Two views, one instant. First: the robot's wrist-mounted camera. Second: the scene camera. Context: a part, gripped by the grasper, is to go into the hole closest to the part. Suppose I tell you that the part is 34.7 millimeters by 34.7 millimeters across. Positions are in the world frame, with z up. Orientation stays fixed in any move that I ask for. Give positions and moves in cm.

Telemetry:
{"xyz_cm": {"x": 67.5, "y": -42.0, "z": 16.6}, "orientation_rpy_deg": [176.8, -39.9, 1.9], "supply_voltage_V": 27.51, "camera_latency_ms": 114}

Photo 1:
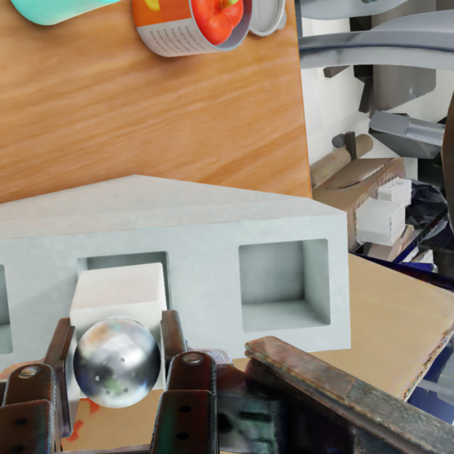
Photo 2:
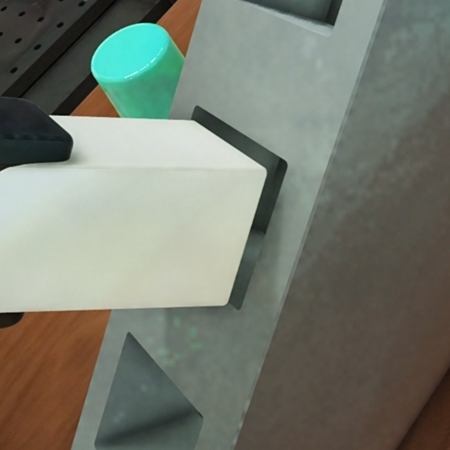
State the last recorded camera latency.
114 ms
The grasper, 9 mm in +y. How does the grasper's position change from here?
{"x": 0.0, "y": 0.9, "z": 0.0}
